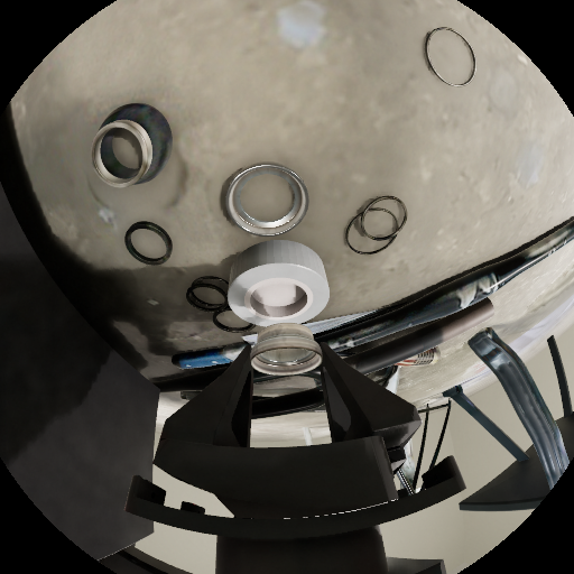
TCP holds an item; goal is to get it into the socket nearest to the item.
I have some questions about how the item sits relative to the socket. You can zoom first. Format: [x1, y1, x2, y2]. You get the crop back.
[190, 220, 360, 390]
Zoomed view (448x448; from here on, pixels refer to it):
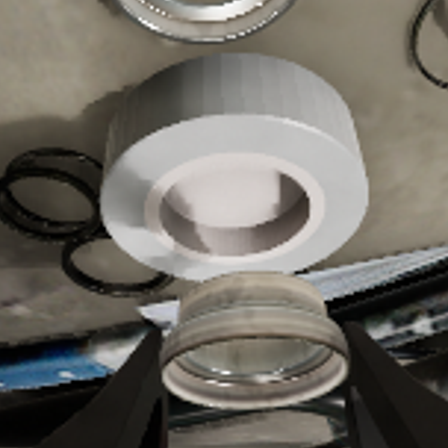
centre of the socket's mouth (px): (235, 214)
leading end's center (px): (251, 308)
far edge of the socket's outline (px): (238, 256)
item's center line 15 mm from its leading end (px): (254, 367)
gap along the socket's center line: 31 mm
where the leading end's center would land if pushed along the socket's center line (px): (244, 202)
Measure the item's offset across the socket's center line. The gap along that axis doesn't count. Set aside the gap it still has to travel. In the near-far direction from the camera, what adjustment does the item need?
Move it farther from the camera.
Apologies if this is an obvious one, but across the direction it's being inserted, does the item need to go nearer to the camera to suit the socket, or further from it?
further
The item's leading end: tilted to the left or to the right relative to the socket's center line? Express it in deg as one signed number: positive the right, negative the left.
1
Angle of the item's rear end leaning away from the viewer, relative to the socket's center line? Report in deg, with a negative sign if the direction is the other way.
-1
